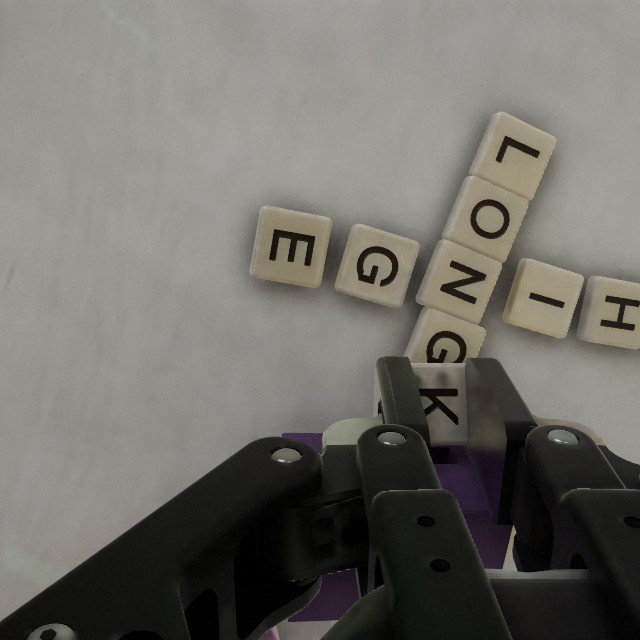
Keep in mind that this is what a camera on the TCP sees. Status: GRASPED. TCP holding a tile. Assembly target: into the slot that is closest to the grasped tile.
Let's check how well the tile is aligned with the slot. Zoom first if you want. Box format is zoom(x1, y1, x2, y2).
zoom(320, 320, 560, 560)
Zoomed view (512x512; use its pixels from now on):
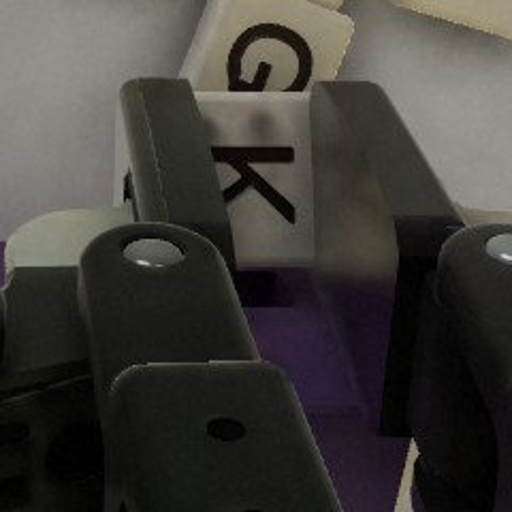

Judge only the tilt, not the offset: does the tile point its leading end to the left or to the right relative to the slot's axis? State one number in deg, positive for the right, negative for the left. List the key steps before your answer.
Leading end at [240, 266]
10 mm back along its center line: [238, 175]
If it were straight, that would be at [256, 185]
The difference has a component of 18.4 px to the left
At about 9.26 px/mm, that's 18.4 / 9.26 = 2.0 mm
Its back end leans asin(2.0 / 10) = 12° that way, so its leading end points to the right
So: 12

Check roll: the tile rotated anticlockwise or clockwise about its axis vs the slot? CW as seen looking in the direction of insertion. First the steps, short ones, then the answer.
Across its leading end, its midline runs from [153, 266] to [328, 267]
Matched to the slot, that would run from [157, 267] to [322, 266]
So it's rolled about 13° clockwise
So: clockwise

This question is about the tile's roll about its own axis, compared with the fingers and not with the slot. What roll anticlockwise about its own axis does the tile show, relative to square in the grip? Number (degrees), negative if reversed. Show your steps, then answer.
Across its leading end, its midline runs from [153, 266] to [328, 267]
Square in the fingers, that would run from [153, 266] to [327, 267]
So it's rolled about 2° clockwise
So: -2

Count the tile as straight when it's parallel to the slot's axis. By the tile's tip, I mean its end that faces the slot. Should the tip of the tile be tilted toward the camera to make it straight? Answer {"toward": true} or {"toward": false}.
{"toward": false}

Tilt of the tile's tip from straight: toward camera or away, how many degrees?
Toward, 26°

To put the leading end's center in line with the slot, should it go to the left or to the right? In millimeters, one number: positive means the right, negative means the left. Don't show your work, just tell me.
-4.6

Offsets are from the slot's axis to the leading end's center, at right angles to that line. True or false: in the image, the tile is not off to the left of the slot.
True
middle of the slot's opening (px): [194, 288]
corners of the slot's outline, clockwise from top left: [89, 269], [276, 271], [300, 307], [106, 305]
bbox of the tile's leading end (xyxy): [151, 266, 332, 267]
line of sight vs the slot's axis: 61 degrees
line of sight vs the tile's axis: 89 degrees
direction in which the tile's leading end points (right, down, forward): [0.00, 0.99, -0.15]
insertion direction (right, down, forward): [-0.11, 0.94, 0.33]
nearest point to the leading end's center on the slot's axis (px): [199, 260]
